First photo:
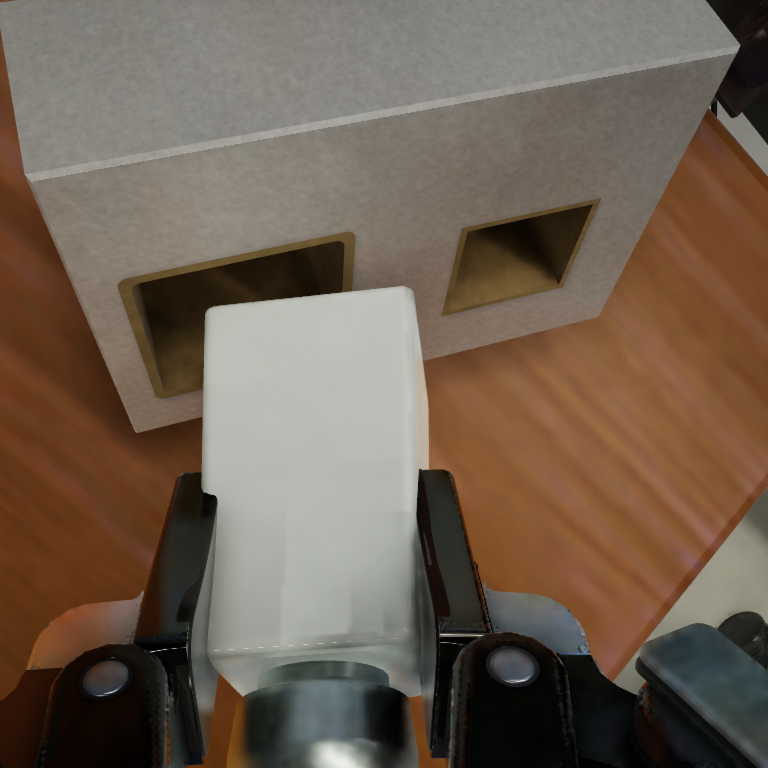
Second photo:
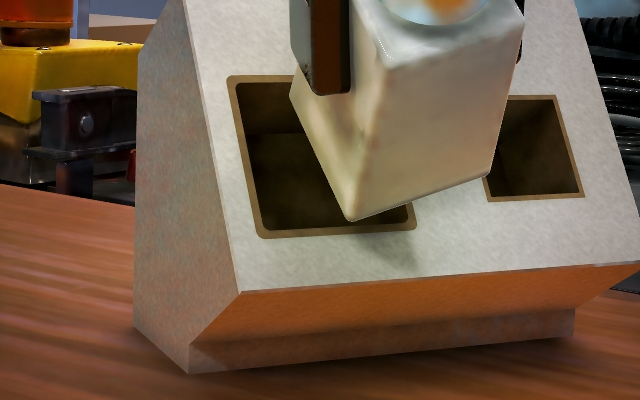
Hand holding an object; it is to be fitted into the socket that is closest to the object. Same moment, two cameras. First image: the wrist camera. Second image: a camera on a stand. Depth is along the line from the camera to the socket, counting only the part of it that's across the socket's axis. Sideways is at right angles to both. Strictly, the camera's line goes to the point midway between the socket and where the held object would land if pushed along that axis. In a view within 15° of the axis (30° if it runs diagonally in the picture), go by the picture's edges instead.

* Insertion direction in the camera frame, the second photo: [-0.38, 0.39, 0.84]

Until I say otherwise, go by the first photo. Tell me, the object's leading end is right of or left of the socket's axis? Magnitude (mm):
Right, 11.5 mm

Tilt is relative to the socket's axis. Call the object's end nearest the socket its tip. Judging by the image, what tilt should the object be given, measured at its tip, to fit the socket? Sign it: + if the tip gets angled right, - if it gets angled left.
-15.7°

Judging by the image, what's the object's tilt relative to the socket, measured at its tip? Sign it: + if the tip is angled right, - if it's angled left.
15.7°

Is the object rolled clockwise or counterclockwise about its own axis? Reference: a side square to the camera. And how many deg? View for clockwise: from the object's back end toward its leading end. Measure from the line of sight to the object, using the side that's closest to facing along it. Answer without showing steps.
Counterclockwise, 10.2 degrees
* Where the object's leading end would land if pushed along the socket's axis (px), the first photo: (309, 310)

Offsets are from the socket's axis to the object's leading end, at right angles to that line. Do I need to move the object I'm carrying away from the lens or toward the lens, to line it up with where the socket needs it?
I need to move it toward the lens.

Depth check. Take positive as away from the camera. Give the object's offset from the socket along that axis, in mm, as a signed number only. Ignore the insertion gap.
+2.3

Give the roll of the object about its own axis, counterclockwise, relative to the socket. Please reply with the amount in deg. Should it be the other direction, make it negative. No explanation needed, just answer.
9.8

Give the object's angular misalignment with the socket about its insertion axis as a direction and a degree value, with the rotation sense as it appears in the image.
anticlockwise 9.8 deg

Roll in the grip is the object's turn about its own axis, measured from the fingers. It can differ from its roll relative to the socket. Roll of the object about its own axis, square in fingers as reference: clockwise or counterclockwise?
Counterclockwise
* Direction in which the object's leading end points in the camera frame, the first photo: [-0.04, -0.82, 0.58]
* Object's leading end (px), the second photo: (388, 135)
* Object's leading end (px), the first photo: (325, 356)

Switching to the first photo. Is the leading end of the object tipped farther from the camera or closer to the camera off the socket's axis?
Farther

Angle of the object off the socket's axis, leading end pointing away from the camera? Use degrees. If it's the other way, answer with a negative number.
8.3
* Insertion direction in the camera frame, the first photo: [-0.32, -0.84, 0.45]
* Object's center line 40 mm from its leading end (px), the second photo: (413, 35)
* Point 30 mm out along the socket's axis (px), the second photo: (377, 93)
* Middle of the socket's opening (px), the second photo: (322, 153)
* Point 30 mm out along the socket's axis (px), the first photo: (291, 466)
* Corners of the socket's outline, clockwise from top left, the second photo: (234, 82), (375, 81), (409, 222), (264, 231)
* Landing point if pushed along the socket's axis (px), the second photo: (369, 154)
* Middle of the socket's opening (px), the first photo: (248, 322)

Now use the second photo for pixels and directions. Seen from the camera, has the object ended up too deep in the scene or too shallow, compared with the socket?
Too deep
